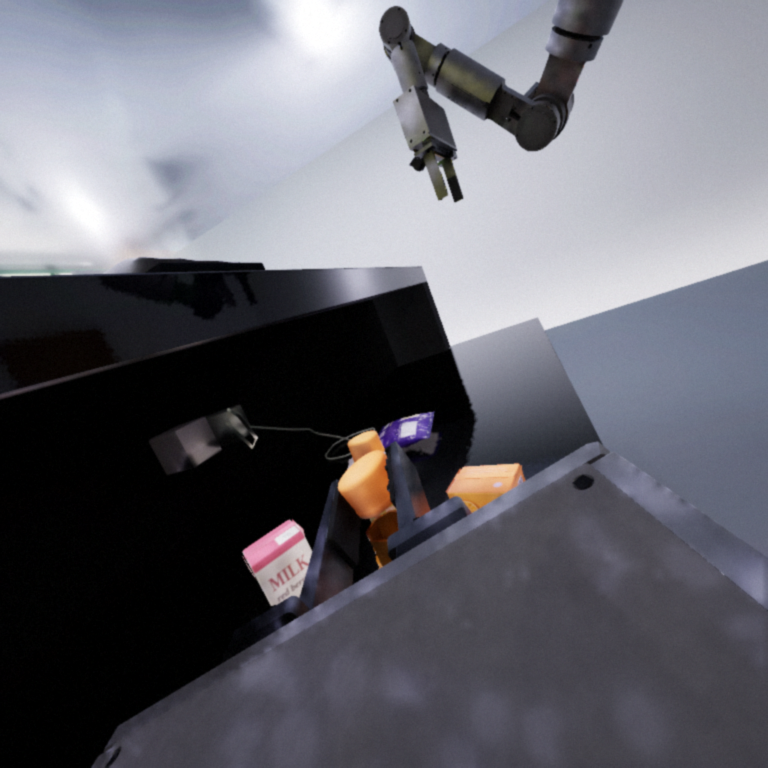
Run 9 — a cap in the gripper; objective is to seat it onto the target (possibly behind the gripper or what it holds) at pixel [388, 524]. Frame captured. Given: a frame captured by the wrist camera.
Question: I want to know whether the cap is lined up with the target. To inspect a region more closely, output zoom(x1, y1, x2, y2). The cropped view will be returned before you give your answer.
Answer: zoom(330, 420, 470, 560)
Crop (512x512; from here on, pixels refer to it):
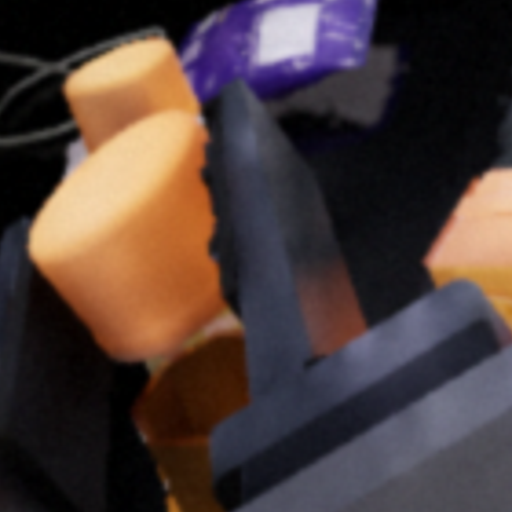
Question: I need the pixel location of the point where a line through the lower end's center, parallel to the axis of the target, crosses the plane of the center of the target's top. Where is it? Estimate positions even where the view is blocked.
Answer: (221, 353)
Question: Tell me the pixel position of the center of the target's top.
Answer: (213, 382)
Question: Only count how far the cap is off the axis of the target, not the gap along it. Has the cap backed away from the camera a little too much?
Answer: Yes
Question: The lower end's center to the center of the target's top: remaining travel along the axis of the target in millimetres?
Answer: 13.3 mm
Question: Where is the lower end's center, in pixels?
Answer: (188, 276)
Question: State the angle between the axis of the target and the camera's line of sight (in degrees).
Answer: 59.1
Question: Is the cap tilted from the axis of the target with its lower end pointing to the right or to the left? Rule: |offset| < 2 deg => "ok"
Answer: right
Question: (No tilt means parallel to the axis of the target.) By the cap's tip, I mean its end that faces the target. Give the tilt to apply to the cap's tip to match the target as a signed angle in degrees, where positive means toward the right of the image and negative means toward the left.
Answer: -15.2°
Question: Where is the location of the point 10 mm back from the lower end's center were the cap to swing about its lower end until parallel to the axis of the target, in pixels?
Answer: (162, 216)
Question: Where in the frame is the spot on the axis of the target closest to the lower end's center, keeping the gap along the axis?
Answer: (178, 302)
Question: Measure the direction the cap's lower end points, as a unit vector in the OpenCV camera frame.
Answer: [0.60, 0.78, 0.19]
